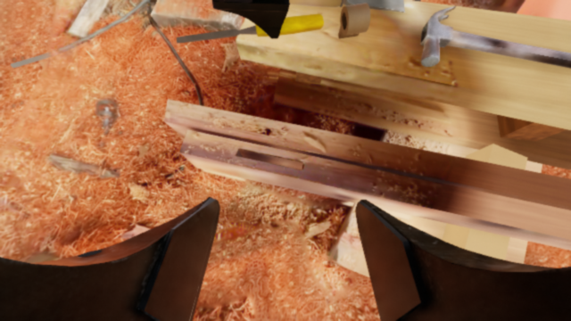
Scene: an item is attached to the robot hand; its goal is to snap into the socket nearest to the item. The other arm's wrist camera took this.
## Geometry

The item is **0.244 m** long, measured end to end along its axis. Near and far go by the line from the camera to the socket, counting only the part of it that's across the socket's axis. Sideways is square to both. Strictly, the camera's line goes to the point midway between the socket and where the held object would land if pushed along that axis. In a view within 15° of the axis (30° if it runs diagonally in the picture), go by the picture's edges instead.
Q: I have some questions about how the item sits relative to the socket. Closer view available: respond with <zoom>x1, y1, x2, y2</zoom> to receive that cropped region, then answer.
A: <zoom>270, 0, 380, 110</zoom>
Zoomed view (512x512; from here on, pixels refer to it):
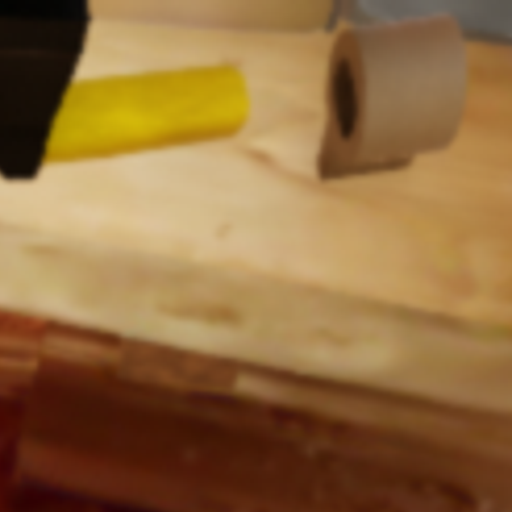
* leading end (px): (245, 99)
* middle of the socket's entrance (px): (344, 98)
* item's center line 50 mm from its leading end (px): (108, 117)
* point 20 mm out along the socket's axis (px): (291, 106)
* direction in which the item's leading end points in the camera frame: [0.99, -0.15, 0.04]
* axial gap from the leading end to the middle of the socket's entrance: 38.1 mm
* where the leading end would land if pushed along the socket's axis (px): (348, 83)
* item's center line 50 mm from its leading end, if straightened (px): (109, 120)
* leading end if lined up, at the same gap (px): (243, 114)

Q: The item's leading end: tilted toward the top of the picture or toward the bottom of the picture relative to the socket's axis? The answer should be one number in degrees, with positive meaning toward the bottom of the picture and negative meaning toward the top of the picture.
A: +1

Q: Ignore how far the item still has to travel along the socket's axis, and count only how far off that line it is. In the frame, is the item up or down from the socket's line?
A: It's up from the line in the frame.

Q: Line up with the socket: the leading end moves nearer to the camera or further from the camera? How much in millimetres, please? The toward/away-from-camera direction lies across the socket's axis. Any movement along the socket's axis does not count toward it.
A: Unclear from this view: somewhere between 5.0 mm nearer and 14.0 mm further. I'd look again from closer, or from another side.
